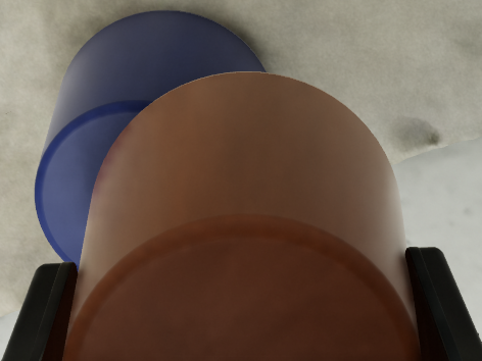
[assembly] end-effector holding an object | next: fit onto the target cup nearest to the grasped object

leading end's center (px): [248, 223]
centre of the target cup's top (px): [139, 202]
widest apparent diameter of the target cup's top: 207 px
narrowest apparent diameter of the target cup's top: 185 px
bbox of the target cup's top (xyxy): [34, 106, 240, 292]
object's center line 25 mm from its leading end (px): [247, 257]
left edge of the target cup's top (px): [34, 186]
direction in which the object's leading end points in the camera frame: [-0.07, -0.17, 0.98]
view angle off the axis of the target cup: 23°
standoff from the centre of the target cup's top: 6.2 mm
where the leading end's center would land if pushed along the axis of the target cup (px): [248, 213]
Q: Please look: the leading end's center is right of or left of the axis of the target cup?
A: right
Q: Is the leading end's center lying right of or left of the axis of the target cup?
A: right
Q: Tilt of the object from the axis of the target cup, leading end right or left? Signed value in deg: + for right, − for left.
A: 2
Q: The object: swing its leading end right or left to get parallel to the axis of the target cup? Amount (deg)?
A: 2° left
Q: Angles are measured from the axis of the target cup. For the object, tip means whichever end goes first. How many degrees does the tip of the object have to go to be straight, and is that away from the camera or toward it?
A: 6°, toward the camera
